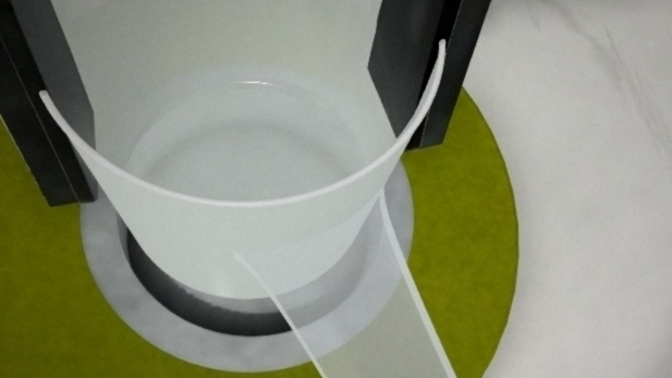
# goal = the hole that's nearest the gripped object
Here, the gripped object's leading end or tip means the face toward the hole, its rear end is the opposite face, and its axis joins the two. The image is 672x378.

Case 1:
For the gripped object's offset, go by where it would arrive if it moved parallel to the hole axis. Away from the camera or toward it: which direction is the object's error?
Away from the camera.
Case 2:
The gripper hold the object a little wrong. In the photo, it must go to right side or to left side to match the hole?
Right side
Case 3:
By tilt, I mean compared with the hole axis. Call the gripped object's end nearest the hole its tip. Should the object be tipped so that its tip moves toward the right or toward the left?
Its tip should move toward the left.
